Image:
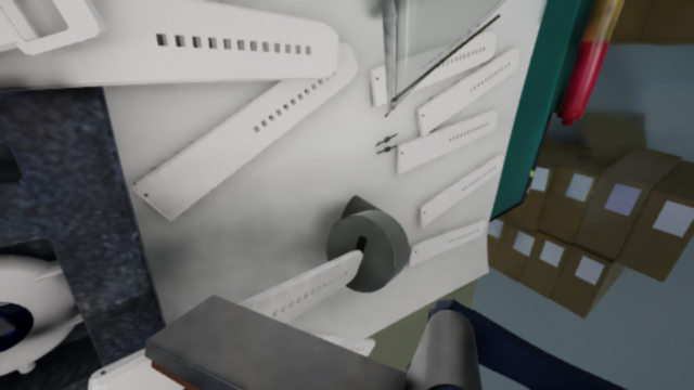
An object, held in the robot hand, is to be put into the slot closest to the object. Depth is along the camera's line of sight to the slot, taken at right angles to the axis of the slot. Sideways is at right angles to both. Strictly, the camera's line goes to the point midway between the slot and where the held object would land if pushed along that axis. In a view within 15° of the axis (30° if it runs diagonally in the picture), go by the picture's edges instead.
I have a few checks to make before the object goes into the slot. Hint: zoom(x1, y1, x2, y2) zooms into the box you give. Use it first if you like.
zoom(250, 190, 400, 340)
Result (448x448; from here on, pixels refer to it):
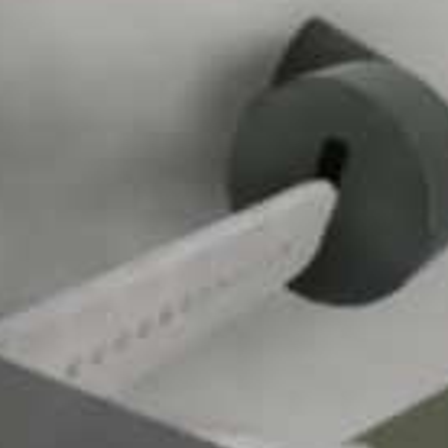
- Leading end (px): (325, 217)
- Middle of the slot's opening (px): (322, 192)
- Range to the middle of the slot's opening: 17.2 cm
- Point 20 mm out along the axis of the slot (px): (265, 223)
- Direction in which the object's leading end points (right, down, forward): [0.52, -0.09, 0.85]
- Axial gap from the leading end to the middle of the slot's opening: 0.09 cm
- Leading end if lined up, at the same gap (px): (319, 193)
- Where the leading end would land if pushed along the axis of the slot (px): (327, 215)

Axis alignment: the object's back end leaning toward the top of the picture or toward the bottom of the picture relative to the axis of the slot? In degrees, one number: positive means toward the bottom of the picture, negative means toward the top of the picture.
-1

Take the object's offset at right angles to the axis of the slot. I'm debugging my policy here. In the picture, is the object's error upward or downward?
Downward

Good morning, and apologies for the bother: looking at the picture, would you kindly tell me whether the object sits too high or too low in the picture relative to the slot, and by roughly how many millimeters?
Too low, by 4.2 mm

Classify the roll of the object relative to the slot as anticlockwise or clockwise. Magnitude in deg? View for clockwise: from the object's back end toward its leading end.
Clockwise, 3°

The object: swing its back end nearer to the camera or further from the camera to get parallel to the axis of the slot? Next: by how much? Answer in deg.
Nearer, 1°

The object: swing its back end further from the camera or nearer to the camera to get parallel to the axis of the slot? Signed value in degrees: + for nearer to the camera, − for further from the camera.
1
